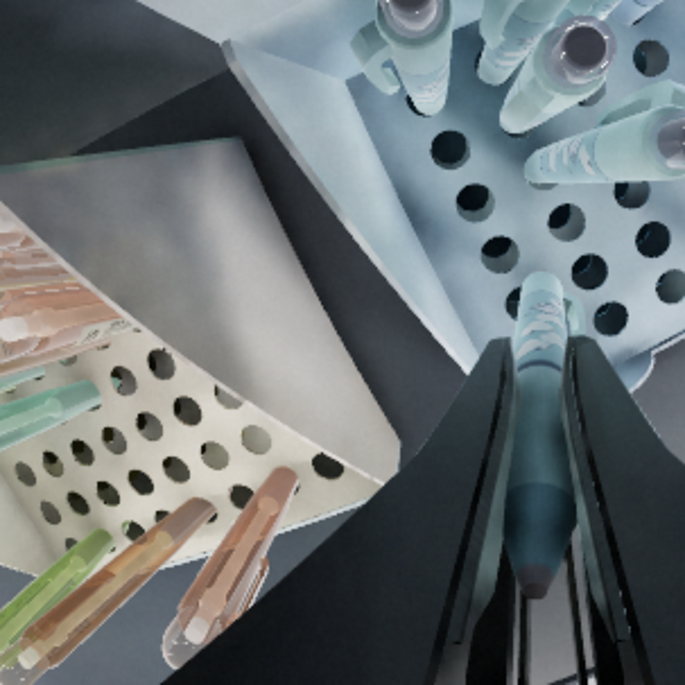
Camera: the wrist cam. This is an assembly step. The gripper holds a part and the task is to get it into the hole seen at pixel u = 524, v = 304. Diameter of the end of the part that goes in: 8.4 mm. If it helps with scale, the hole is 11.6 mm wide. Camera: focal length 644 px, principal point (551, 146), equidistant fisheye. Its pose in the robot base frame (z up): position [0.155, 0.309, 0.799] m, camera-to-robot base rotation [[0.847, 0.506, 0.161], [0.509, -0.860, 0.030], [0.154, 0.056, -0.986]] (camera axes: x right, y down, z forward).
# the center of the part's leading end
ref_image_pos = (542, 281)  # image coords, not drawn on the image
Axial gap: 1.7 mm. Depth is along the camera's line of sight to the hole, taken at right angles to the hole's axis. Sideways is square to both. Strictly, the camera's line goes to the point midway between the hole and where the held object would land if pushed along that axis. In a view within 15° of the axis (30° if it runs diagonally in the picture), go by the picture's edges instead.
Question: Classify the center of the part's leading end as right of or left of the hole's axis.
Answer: Right
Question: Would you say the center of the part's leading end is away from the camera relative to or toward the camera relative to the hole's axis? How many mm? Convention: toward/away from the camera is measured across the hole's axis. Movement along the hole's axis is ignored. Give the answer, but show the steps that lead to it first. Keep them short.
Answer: Leading end at (542, 281), hole at (524, 304)
Gap along the axis ≈ 1.7 mm
Pushed straight in, it lands at (541, 280)
Its miss has a component of 15.2 px toward the camera
Scale that way ≈ 3.15 px/mm
Offset = 15.2 / 3.15 = 4.8 mm
Answer: Toward, 4.8 mm
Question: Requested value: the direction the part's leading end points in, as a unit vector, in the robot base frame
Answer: [0.15, 0.02, -0.99]
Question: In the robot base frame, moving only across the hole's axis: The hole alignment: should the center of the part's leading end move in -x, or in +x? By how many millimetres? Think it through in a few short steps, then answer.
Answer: Move right ≈ -7.7 mm, along [0.59, 0.81, 0.00]
Move away from the camera ≈ 4.8 mm, along [0.81, -0.59, 0.00]
x: -7.7 × 0.59 + 4.8 × 0.81 = -0.7 mm
Answer: -x, 0.7 mm
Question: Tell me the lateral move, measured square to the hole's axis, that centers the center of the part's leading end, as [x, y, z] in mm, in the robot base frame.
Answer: [-0.6, -9.1, 0.0]
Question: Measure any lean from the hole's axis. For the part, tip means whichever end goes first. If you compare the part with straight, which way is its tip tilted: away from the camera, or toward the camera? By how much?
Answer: Away from the camera, 6 degrees
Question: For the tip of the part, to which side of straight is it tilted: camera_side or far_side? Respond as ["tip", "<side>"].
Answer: ["tip", "far_side"]
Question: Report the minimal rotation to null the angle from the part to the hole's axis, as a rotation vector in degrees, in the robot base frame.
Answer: [-1, 9, 0]
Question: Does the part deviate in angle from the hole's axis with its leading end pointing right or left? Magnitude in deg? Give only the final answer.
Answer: Right, 6 degrees
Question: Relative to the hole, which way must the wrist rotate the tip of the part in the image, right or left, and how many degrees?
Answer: Left, 6 degrees
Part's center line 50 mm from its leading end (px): (540, 327)
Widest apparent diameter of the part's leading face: 28 px
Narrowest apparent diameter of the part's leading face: 27 px
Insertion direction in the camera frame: [-0.15, -0.06, 0.99]
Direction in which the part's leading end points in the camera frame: [-0.01, 0.00, 1.00]
